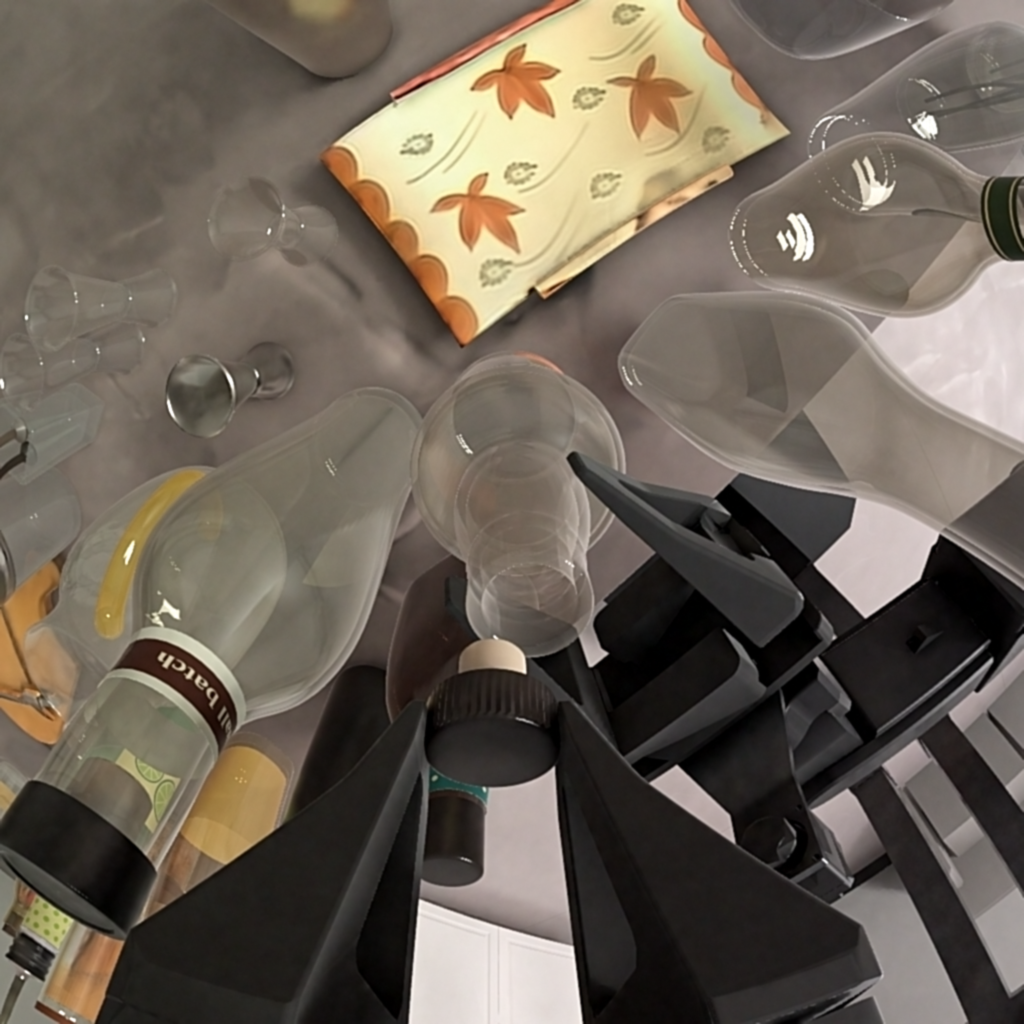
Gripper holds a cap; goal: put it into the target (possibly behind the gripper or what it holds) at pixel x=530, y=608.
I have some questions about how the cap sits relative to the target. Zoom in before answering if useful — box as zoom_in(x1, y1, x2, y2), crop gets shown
zoom_in(370, 540, 640, 810)
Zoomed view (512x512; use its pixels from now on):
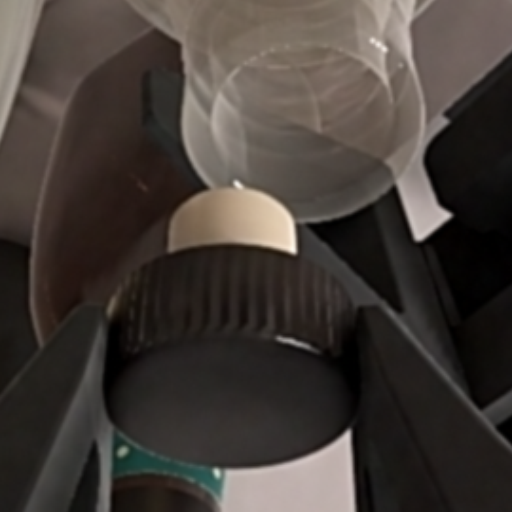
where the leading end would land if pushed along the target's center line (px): (232, 203)
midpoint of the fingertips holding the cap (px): (231, 345)
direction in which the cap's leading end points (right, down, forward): [-0.02, -0.52, 0.86]
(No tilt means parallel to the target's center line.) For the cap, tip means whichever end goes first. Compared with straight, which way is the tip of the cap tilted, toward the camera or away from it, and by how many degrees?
Toward the camera, 8°
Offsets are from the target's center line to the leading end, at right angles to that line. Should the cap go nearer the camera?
Yes
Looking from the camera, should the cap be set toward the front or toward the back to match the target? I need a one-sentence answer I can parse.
It should be set toward the front.
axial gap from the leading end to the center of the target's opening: 4.8 mm
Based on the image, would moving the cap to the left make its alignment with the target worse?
Yes
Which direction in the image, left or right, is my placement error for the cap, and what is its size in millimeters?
Left, 9.2 mm
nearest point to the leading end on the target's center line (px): (305, 151)
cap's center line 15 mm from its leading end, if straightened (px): (230, 308)
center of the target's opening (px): (304, 129)
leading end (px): (232, 226)
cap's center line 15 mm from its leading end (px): (231, 321)
